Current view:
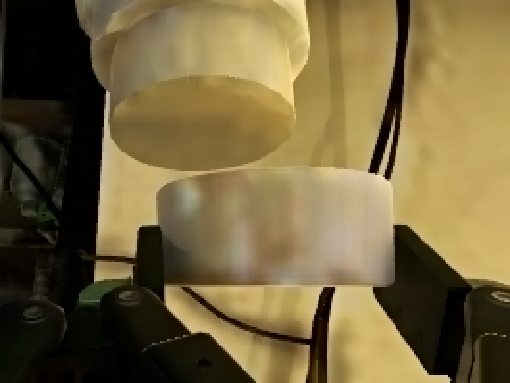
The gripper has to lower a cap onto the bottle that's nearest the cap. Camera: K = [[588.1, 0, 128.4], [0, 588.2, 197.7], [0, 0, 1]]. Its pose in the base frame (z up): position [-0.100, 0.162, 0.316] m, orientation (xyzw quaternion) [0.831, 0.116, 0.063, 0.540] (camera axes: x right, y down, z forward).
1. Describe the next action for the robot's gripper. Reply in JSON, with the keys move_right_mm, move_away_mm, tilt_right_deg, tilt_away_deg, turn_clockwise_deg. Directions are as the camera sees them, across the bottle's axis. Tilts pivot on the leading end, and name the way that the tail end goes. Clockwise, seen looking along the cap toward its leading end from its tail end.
{"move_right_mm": -18.2, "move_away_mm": 3.2, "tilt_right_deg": 2, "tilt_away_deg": -15, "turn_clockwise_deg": 0}

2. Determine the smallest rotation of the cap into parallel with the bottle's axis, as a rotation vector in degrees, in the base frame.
[-15, -5, 0]

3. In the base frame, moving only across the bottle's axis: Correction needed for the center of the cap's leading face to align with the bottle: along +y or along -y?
-y

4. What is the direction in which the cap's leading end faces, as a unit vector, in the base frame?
[-0.09, 0.25, -0.96]

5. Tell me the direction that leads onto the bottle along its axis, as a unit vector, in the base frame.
[0.00, 0.00, -1.00]

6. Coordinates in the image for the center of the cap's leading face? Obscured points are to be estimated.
(268, 188)

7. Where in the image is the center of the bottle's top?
(200, 130)

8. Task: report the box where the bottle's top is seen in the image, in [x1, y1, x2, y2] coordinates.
[109, 75, 294, 171]

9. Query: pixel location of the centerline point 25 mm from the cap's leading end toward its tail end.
(271, 280)

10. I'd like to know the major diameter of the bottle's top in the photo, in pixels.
185 px

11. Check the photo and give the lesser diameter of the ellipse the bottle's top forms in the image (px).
95 px

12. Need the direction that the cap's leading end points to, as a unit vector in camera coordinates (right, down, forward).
[0.00, -0.99, 0.15]

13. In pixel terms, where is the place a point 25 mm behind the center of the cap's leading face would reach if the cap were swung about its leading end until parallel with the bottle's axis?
(276, 276)

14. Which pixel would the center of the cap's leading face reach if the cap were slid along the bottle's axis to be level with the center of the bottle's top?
(262, 119)
